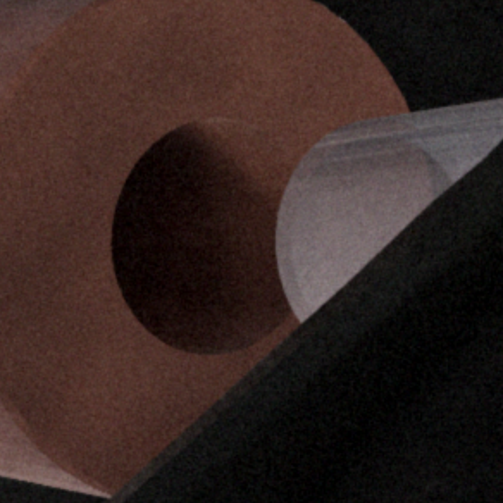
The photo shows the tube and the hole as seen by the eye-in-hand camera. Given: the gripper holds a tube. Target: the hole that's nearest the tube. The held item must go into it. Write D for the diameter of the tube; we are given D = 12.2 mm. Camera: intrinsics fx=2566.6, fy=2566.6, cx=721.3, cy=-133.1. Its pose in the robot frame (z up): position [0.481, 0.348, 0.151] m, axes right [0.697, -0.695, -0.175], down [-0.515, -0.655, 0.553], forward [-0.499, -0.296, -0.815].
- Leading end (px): (382, 241)
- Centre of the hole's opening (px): (217, 235)
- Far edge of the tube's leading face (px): (482, 246)
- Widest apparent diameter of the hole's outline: 239 px
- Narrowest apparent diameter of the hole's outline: 205 px
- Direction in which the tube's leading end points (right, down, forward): [-0.66, 0.16, 0.74]
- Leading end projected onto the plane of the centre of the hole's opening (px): (186, 233)
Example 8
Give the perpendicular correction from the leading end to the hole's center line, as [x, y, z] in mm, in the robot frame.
[0.2, -1.6, -1.1]
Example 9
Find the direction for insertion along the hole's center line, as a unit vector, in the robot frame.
[-0.88, 0.19, -0.44]
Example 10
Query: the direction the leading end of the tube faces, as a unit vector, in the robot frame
[-0.91, 0.13, -0.40]
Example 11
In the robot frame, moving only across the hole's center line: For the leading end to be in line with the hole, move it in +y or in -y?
-y
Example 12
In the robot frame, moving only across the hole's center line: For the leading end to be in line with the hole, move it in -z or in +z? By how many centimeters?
-z, 0.11 cm
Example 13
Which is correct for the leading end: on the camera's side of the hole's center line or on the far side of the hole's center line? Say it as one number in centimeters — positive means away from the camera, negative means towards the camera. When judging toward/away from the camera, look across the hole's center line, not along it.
-0.19
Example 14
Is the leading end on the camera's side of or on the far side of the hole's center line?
Camera's side
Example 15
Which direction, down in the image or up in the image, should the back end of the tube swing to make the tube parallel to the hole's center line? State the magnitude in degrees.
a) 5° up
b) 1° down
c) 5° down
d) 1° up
c
